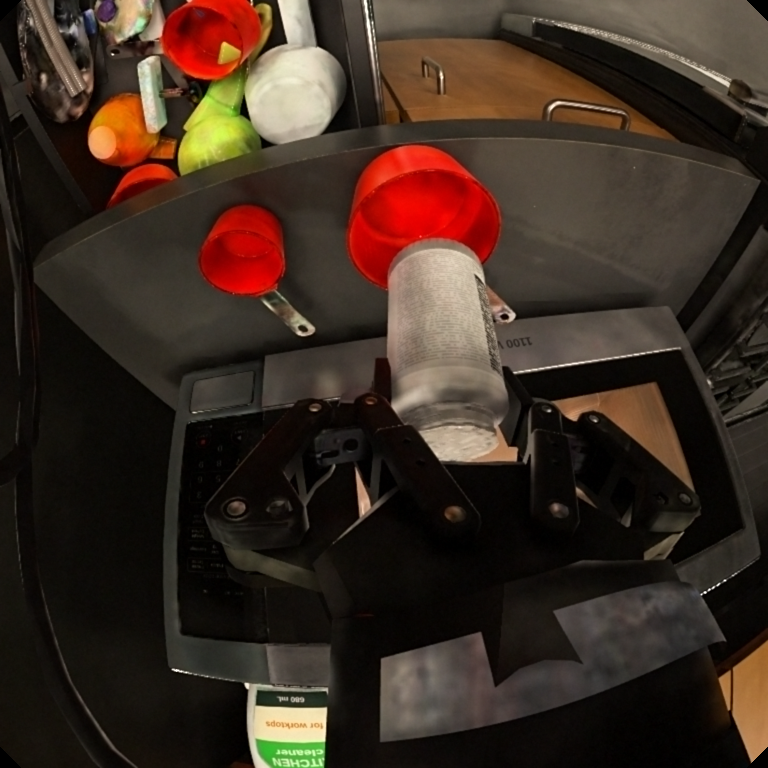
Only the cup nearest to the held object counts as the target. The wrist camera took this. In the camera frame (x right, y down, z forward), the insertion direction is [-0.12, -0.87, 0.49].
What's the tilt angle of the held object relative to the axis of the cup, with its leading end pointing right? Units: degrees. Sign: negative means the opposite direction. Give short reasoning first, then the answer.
Leading end at (435, 272)
50 mm back along its center line: (441, 342)
If it were straight, that would be at (455, 343)
The difference has a component of 13.0 px left
At about 2.08 px/mm, that's 13.0 / 2.08 = 6.2 mm
Its back end leans asin(6.2 / 50) = 7° that way, so its leading end points right
Answer: +7
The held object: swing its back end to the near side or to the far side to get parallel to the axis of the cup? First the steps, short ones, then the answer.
If it were straight, the held object would be seen about 45° from end-on
It's seen about 42° from end-on
Its back end leans 45 - 42 = 3° to the near side, so its leading end points to the far side
Answer: Far side
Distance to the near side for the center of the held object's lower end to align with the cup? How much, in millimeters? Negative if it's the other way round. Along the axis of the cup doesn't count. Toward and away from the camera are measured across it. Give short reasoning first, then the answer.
Leading end at (435, 272), cup at (426, 239)
Gap along the axis ≈ 21.0 mm
Pushed straight in, it lands at (427, 248)
Its miss has a component of 9.6 px to the far side
Scale that way ≈ 1.26 px/mm
Offset = 9.6 / 1.26 = 7.6 mm
Answer: +7.6
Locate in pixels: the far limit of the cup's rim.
(441, 288)
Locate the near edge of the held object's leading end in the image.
(424, 237)
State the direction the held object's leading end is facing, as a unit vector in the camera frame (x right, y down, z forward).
[0.02, -0.86, 0.51]
